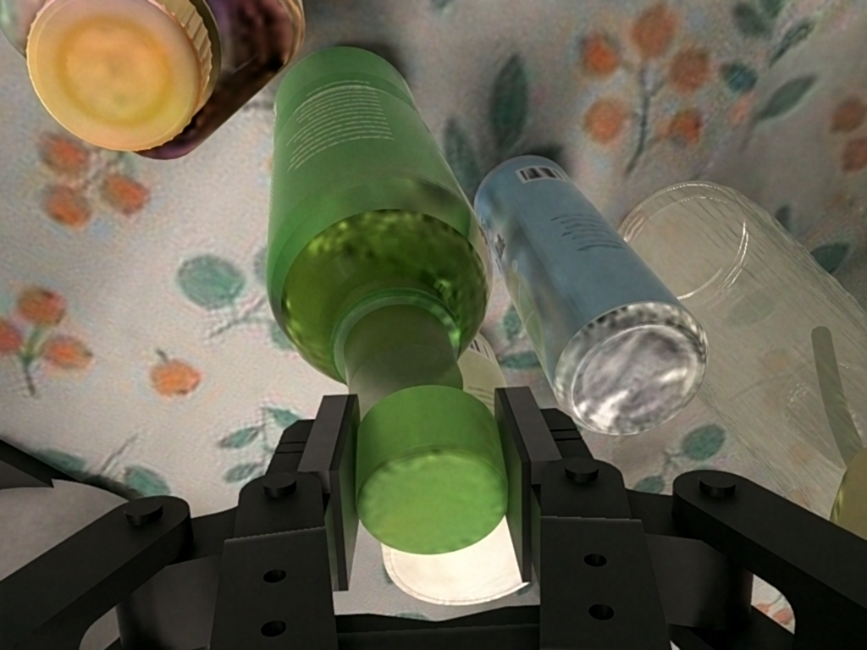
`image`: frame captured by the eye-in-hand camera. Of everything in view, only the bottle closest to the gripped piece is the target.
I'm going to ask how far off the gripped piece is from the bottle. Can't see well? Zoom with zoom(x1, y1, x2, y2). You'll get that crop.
zoom(290, 260, 570, 540)
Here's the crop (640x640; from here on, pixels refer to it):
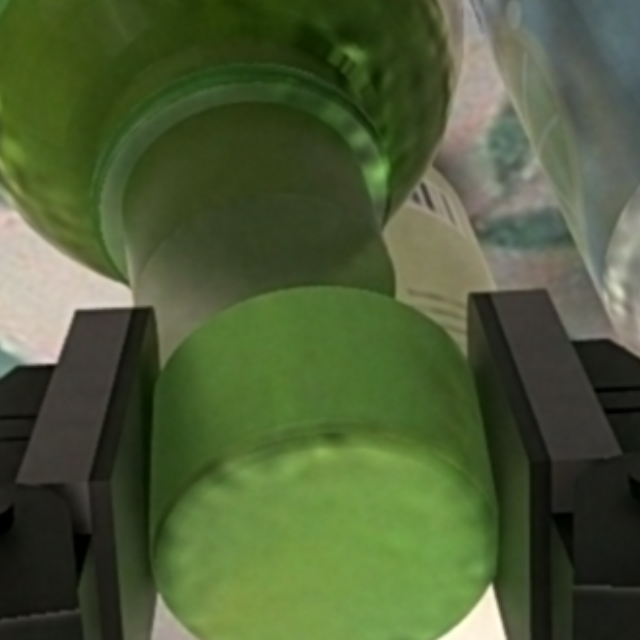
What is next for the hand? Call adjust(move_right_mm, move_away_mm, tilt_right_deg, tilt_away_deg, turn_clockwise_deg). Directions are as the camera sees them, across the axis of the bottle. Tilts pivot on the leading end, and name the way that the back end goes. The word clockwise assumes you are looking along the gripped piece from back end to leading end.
adjust(-2.0, 1.6, 6, 0, 0)
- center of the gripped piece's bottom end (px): (314, 413)
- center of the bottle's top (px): (266, 302)
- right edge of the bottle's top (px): (396, 272)
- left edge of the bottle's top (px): (136, 333)
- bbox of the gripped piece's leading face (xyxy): [149, 284, 476, 530]
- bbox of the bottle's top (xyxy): [135, 194, 396, 404]
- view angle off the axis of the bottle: 38°
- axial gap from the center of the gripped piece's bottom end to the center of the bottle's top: 19.1 mm
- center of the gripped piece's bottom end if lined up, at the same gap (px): (295, 431)
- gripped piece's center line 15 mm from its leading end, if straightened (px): (343, 533)
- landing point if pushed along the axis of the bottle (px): (284, 285)
